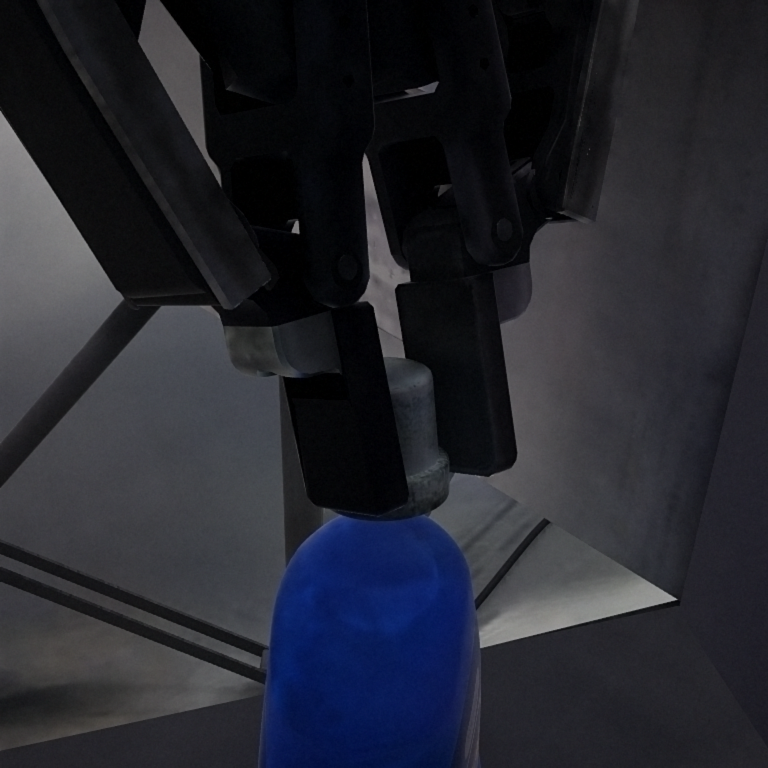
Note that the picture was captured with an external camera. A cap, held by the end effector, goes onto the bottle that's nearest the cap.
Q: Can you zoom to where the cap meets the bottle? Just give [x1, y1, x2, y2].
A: [310, 370, 530, 590]
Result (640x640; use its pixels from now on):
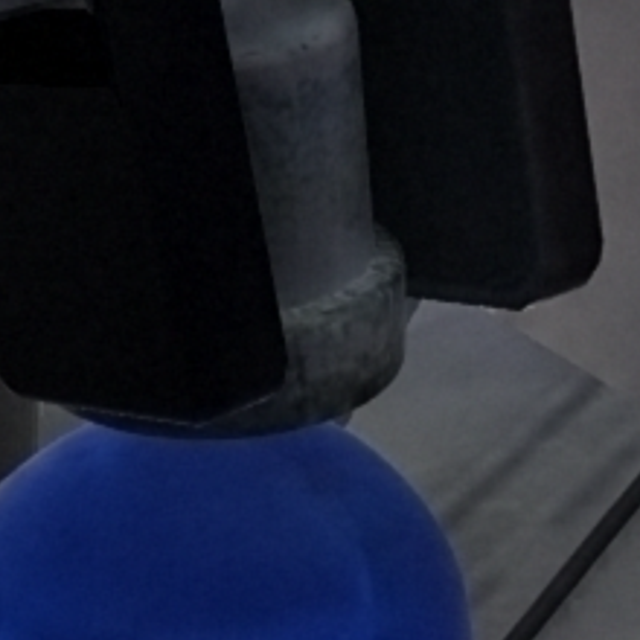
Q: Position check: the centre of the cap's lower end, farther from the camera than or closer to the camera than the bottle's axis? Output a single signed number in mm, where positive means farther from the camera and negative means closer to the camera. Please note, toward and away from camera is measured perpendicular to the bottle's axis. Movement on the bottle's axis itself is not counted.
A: +7
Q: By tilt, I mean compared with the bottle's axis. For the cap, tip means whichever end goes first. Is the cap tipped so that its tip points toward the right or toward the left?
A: Its tip points toward the right.
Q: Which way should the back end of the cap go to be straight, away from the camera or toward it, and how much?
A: Toward the camera, 18 degrees.
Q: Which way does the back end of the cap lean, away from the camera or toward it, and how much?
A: Away from the camera, 18 degrees.
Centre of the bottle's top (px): (194, 510)
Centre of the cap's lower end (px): (215, 357)
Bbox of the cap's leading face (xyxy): [25, 278, 405, 443]
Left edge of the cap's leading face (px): (25, 360)
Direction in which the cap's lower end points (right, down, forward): [0.02, 0.93, 0.36]
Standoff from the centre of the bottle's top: 8 mm
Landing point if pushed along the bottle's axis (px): (212, 438)
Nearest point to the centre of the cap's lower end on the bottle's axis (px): (197, 429)
